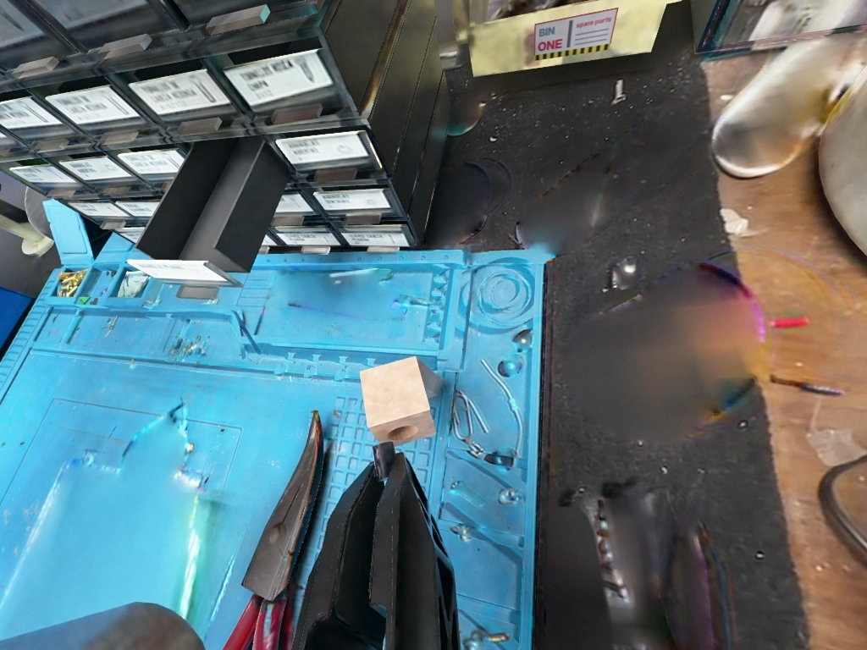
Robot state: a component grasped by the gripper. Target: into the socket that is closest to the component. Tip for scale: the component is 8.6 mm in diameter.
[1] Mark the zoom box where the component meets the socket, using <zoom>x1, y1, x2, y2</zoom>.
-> <zoom>320, 410, 430, 520</zoom>
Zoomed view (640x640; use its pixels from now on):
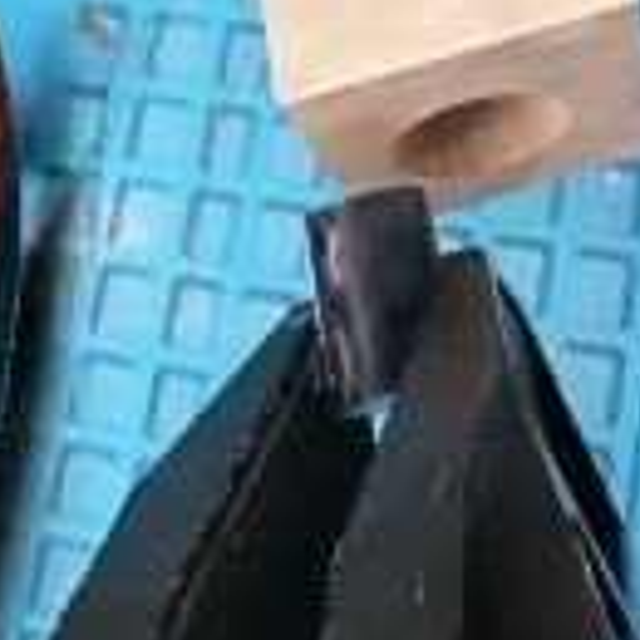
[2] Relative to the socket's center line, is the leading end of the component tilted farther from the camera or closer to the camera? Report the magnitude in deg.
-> 11 degrees closer
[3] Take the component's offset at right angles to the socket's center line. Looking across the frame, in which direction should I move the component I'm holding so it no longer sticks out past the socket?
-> To the right.
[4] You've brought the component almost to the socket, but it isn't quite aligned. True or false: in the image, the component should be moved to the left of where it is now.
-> False
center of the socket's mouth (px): (479, 137)
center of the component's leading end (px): (364, 206)
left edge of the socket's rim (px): (388, 159)
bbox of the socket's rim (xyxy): [387, 93, 570, 178]
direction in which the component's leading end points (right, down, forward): [-0.26, -0.85, 0.46]
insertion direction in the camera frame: [-0.25, -0.74, 0.62]
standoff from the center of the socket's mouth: 0.3 cm
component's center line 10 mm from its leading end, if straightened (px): (388, 355)
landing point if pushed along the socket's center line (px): (356, 163)
